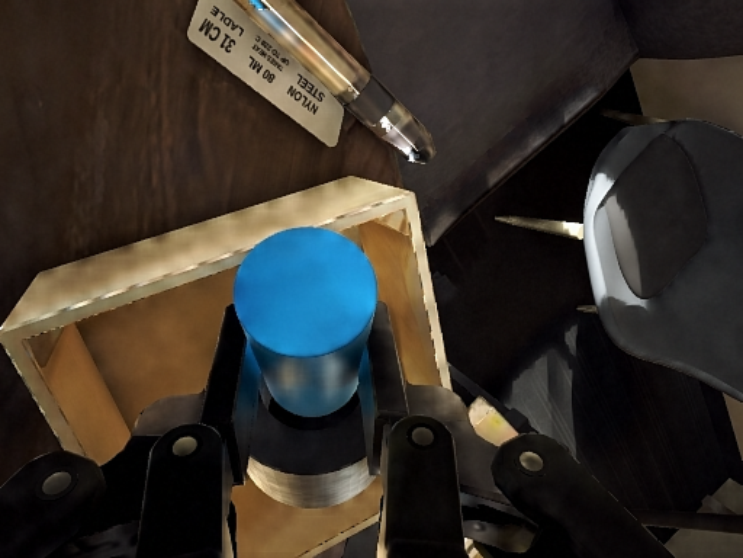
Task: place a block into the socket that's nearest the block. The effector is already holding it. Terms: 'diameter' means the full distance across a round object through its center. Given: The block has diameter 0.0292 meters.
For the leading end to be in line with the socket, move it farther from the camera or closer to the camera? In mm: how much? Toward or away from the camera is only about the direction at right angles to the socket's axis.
0 mm
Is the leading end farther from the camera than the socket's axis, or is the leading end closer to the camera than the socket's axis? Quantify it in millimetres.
0 mm
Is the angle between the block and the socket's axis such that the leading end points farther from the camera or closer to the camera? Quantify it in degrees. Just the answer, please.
10° farther
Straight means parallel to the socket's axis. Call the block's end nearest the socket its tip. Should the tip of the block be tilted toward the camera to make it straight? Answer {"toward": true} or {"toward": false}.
{"toward": true}
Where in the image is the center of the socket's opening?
(312, 379)
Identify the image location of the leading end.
(313, 369)
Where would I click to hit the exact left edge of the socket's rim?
(259, 384)
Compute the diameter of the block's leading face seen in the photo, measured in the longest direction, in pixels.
96
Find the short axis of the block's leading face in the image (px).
91
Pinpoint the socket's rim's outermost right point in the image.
(364, 374)
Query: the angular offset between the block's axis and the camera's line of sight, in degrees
16
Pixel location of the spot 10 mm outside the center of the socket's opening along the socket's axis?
(311, 364)
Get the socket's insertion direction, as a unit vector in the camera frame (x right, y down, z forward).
[-0.06, 0.60, 0.80]
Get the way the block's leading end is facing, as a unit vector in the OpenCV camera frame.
[-0.08, 0.44, 0.89]
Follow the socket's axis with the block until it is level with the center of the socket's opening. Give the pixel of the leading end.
(314, 378)
